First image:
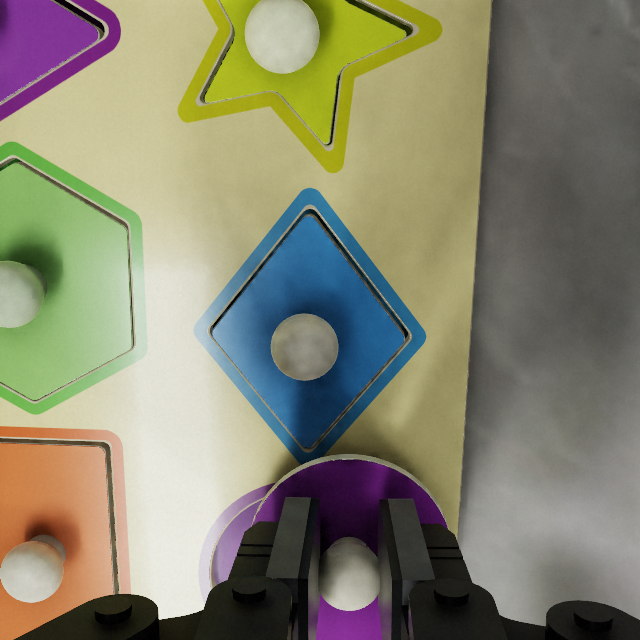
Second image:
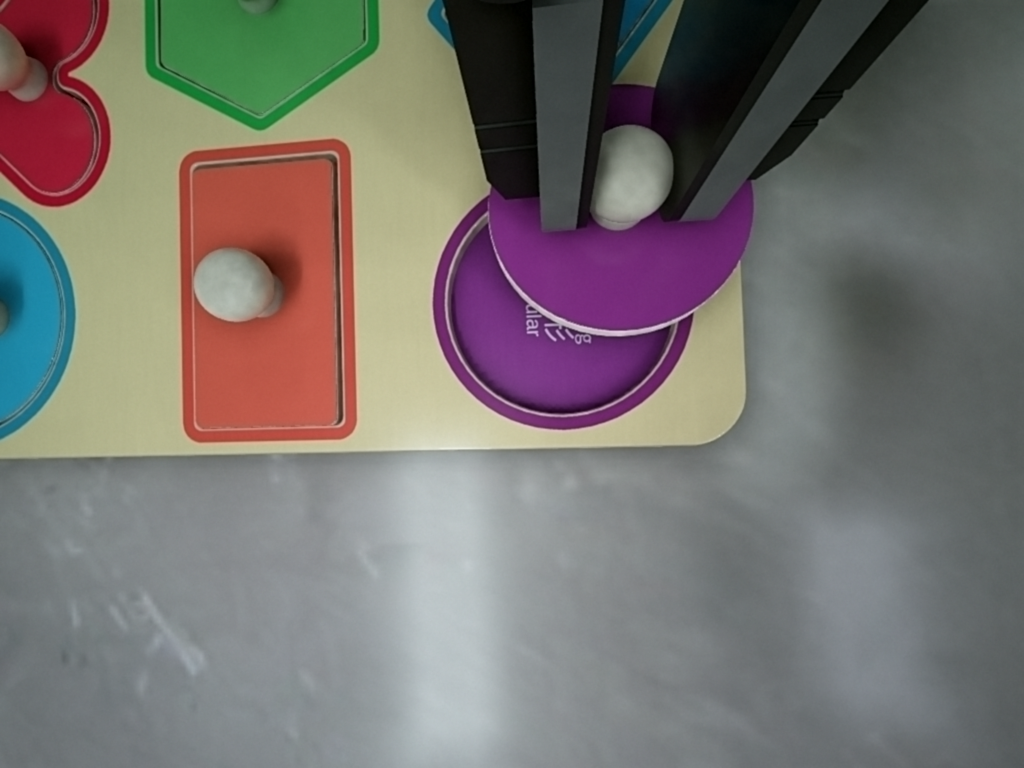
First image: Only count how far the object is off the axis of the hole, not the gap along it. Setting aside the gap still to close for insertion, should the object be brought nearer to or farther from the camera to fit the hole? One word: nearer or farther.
farther
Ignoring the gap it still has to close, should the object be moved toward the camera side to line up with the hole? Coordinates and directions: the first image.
No
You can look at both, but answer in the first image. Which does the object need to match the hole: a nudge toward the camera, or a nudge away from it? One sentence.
It needs a nudge away from the camera.
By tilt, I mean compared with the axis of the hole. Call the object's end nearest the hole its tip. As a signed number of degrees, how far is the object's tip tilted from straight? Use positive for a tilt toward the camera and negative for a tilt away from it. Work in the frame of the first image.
-6°
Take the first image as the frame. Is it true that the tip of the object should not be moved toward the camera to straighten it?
No
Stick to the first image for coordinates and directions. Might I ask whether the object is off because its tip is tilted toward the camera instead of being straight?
No
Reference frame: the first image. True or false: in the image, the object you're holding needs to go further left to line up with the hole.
True
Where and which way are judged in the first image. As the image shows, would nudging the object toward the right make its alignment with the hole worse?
Yes
